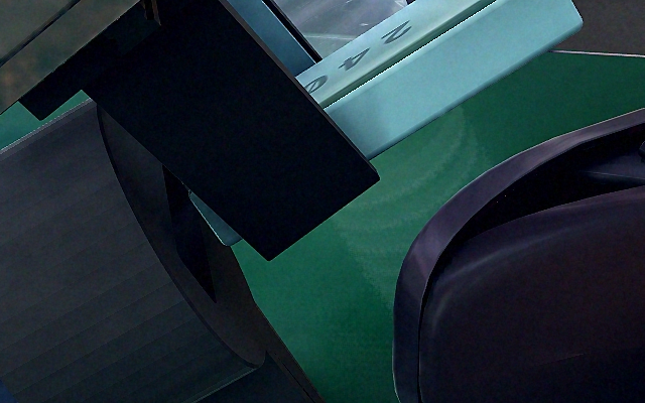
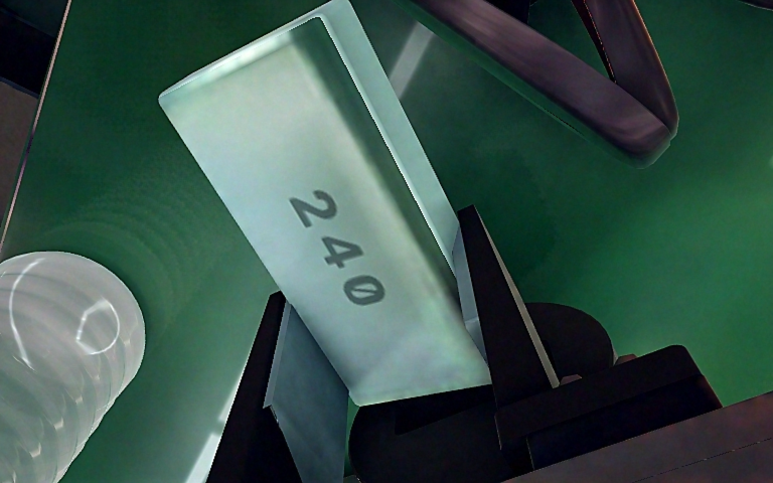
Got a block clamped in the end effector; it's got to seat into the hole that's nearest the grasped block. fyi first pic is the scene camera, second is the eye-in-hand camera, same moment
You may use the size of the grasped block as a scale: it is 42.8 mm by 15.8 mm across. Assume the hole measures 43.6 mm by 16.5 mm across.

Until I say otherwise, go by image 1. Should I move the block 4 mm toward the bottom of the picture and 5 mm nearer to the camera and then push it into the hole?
No. Swing the block's back end 2° toward the bottom of the picture and 3° further from the camera, pivoting on its leading end. Roll it 16° anticlockwise, as seen from its back end. Then make that move, and slide it straight in.
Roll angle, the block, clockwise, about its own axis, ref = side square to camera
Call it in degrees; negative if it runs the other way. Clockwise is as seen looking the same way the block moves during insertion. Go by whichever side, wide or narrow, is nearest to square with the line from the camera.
-14
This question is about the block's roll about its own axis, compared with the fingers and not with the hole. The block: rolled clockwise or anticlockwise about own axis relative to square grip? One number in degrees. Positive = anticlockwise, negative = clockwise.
-15
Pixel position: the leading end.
(210, 191)
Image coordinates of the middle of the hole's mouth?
(187, 226)
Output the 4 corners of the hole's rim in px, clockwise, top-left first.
(160, 153), (195, 201), (217, 307), (177, 255)
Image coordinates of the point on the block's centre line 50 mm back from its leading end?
(394, 76)
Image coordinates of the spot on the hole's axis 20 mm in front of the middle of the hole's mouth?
(262, 183)
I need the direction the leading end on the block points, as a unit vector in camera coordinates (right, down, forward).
[-0.84, 0.52, 0.15]
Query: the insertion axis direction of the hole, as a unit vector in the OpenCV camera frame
[-0.87, 0.49, 0.10]
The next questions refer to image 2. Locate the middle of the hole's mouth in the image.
(471, 386)
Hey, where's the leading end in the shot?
(435, 375)
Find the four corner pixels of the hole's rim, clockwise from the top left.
(397, 397), (546, 338), (558, 374), (393, 437)
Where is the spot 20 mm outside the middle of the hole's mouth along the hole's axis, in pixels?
(437, 325)
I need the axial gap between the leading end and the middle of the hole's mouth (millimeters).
8 mm
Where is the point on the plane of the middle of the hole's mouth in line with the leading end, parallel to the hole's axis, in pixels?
(449, 399)
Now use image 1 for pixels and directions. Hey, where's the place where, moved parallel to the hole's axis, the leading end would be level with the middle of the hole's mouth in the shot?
(181, 207)
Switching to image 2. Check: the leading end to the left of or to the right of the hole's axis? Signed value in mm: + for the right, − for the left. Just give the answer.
-6
